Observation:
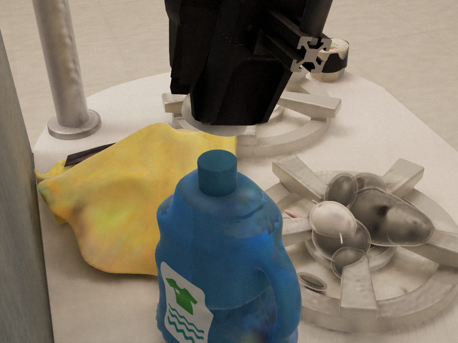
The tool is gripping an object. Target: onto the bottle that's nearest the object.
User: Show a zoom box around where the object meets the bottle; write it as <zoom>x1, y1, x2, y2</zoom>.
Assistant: <zoom>130, 60, 260, 190</zoom>
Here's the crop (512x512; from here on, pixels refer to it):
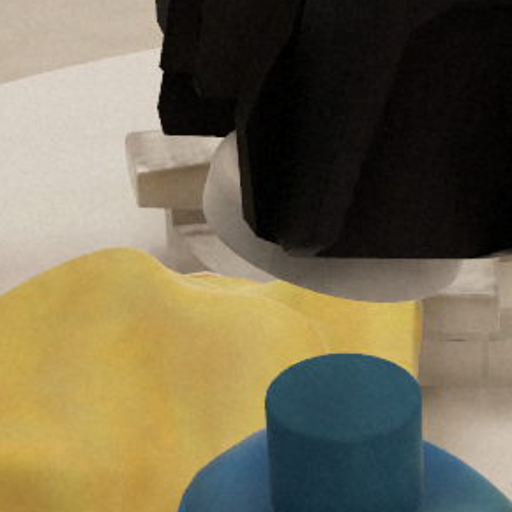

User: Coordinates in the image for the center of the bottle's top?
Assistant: (343, 393)

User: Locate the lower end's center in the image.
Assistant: (331, 235)

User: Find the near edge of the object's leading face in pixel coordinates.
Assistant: (336, 300)

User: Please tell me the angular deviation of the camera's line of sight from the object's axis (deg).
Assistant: 64

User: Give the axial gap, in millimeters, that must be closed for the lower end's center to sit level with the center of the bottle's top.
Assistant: 18.4 mm

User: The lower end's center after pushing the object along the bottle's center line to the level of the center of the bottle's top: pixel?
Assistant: (338, 398)

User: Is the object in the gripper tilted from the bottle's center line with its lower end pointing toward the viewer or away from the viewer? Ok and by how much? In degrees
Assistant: 3° toward

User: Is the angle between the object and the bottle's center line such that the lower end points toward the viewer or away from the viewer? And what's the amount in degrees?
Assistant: 3° toward

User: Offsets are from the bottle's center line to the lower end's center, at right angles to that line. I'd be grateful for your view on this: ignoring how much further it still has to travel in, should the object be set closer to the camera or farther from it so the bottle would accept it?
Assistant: farther

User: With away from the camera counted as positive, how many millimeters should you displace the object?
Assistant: 0.7 mm

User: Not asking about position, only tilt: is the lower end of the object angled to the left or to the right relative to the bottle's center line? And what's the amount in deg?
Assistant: 16° left

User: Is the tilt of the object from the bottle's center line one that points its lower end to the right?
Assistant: No

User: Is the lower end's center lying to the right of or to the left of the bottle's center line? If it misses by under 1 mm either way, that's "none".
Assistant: none
